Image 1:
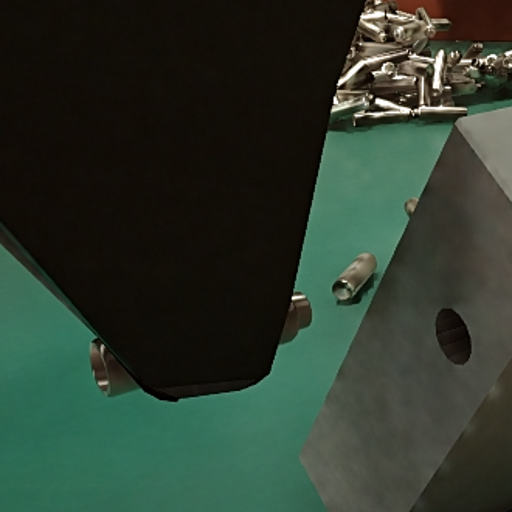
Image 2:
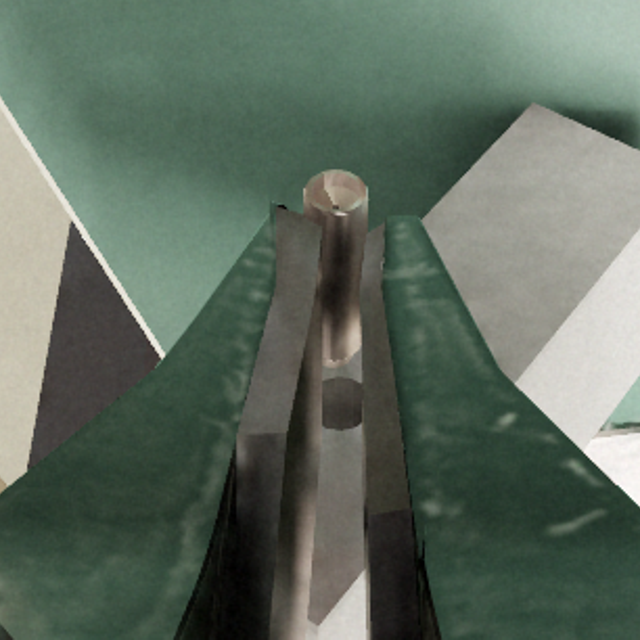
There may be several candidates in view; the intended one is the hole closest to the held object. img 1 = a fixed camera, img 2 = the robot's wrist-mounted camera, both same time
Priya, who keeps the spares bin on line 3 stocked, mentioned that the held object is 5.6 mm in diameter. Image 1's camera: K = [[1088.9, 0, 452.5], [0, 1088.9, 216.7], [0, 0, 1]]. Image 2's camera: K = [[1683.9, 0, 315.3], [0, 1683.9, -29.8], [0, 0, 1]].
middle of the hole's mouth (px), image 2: [339, 403]
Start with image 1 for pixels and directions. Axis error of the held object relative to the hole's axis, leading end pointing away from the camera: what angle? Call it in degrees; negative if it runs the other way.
-1
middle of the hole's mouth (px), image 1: [452, 336]
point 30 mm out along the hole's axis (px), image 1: [209, 423]
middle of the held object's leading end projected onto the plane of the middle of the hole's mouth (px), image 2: [334, 477]
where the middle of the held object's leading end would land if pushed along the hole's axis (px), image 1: [452, 263]
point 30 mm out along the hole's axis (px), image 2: [337, 195]
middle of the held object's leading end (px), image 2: [332, 353]
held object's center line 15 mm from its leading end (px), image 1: [162, 350]
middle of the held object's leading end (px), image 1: [304, 308]
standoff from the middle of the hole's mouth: 18.7 mm
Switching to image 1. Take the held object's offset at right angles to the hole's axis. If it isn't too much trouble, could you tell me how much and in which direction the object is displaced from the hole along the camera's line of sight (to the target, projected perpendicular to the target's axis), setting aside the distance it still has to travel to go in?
4.6 mm toward the camera
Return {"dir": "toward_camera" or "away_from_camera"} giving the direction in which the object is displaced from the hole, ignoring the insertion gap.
{"dir": "toward_camera"}
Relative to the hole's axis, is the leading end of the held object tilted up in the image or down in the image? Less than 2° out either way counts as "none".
none
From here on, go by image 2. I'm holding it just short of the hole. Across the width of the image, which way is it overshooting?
To the left.
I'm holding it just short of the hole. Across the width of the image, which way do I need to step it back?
To the right.
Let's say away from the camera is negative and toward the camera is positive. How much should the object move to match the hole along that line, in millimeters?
-9.0 mm
